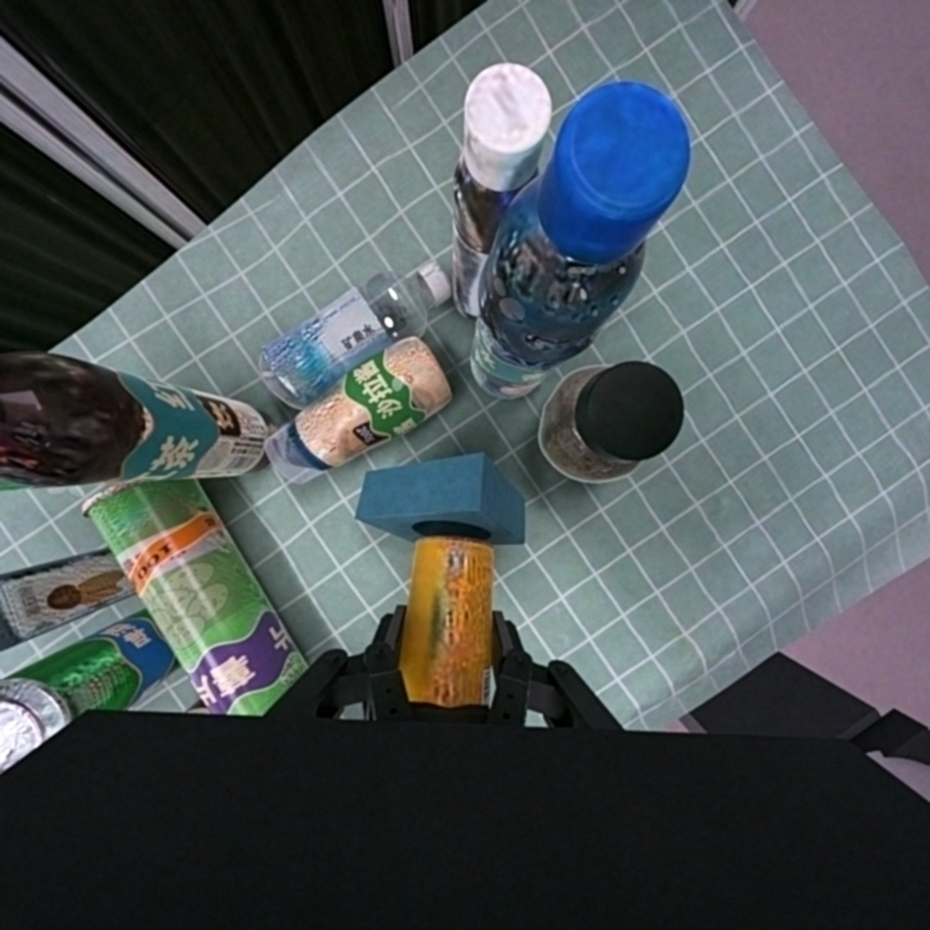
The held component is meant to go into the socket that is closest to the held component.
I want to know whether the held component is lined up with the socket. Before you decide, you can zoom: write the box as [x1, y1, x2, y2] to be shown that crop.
[370, 500, 670, 800]
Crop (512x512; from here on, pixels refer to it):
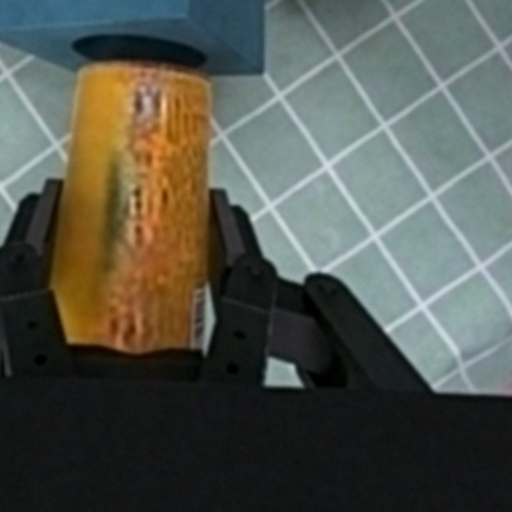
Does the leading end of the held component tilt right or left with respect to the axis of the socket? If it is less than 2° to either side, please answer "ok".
ok
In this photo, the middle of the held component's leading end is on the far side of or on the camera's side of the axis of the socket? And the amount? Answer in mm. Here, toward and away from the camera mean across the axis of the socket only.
Hard to tell from this view: somewhere between 8.0 mm to the camera's side and 2.0 mm to the far side. A closer look or another angle would help.
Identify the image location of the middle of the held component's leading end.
(145, 75)
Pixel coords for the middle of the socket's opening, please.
(139, 54)
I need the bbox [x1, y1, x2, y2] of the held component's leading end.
[78, 60, 212, 88]
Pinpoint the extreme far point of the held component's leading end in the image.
(143, 87)
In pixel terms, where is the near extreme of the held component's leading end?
(147, 61)
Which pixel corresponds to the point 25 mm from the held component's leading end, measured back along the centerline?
(139, 147)
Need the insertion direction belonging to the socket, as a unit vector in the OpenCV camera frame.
[0.09, -0.89, 0.44]
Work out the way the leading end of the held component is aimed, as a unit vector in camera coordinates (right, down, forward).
[0.07, -0.90, 0.43]
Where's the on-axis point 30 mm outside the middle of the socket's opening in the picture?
(130, 137)
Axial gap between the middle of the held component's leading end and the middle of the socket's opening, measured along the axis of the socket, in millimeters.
7.9 mm
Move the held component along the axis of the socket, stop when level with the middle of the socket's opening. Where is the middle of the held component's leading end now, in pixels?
(147, 54)
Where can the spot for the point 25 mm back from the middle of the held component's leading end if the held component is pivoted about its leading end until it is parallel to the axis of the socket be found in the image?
(138, 147)
